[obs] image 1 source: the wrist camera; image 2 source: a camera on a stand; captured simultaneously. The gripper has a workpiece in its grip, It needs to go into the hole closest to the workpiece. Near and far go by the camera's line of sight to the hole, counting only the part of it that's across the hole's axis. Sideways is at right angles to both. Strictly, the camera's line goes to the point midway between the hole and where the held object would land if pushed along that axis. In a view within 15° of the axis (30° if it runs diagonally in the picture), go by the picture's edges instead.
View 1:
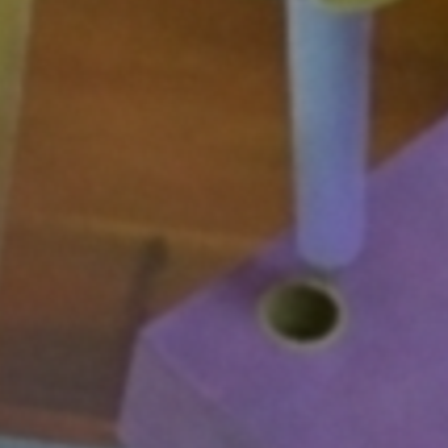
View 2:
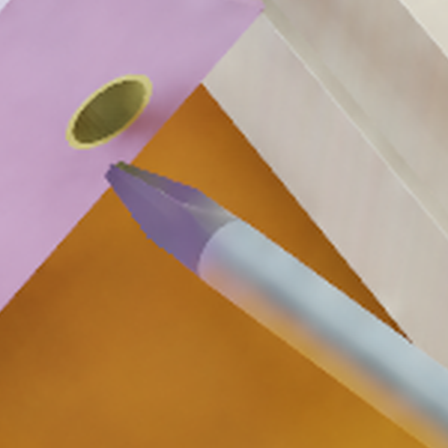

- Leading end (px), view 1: (330, 281)
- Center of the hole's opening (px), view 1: (302, 313)
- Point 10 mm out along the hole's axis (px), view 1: (318, 266)
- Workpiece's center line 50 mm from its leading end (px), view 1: (330, 88)
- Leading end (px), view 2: (112, 168)
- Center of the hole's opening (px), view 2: (109, 111)
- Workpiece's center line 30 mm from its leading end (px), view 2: (377, 363)
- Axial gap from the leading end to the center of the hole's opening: 3.6 mm
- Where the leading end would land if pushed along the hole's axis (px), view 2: (86, 137)
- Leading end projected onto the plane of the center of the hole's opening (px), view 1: (324, 298)
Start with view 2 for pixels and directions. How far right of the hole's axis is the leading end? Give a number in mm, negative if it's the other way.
-2.6
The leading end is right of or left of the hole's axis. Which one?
Left
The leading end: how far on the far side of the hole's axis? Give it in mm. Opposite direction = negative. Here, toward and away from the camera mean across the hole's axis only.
0.9
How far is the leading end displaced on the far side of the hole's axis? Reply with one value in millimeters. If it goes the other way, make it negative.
0.9
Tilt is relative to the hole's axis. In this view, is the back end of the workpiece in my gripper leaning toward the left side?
No
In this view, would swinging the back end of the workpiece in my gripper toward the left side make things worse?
No
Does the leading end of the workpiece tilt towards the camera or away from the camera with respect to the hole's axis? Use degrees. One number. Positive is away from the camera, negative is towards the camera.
7
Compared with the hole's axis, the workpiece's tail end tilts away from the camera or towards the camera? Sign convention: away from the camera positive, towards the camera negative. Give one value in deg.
-7
